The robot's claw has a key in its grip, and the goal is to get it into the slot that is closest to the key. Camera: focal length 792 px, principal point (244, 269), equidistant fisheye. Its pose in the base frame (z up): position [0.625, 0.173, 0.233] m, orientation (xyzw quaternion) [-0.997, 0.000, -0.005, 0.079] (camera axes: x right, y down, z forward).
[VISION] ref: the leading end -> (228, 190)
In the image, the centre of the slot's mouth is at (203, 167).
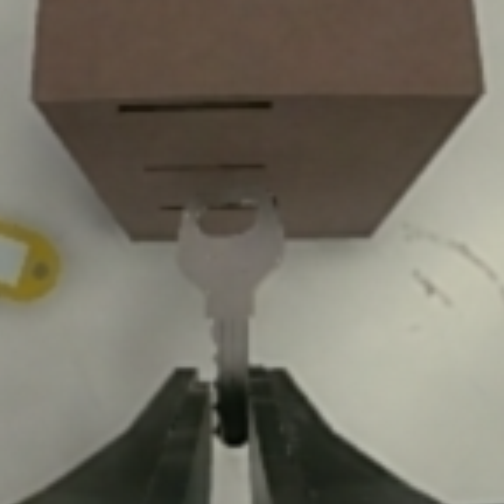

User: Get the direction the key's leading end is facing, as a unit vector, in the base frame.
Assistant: [-0.01, 1.00, 0.01]
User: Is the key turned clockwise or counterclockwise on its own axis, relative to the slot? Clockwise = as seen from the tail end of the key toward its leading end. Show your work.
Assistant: Across its leading end, its midline runs from (189, 196) to (269, 184)
Matched to the slot, that would run from (182, 191) to (274, 189)
So it's rolled about 27° counterclockwise
=> counterclockwise
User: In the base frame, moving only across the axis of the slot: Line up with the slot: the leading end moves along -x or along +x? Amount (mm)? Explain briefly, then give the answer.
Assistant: Move right ≈ -5.0 mm, along [1.00, 0.02, -0.02]
Move to the far side ≈ 0.7 mm, along [-0.02, 0.00, -1.00]
x: -5.0 × 1.0 + 0.7 × -0.02 = -5.0 mm
=> -x, 5.0 mm
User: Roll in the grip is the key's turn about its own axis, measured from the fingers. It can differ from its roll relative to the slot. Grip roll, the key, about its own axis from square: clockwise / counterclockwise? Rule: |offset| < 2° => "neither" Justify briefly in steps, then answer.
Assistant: Across its leading end, its midline runs from (189, 196) to (269, 184)
Square in the fingers, that would run from (182, 191) to (274, 189)
So it's rolled about 27° counterclockwise
=> counterclockwise
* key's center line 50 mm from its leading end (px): (231, 442)
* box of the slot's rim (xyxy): [140, 164, 266, 171]
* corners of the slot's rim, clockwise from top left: (140, 166), (266, 164), (265, 168), (142, 171)
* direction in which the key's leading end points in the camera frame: [-0.01, -0.99, 0.15]
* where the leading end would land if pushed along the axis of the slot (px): (228, 166)
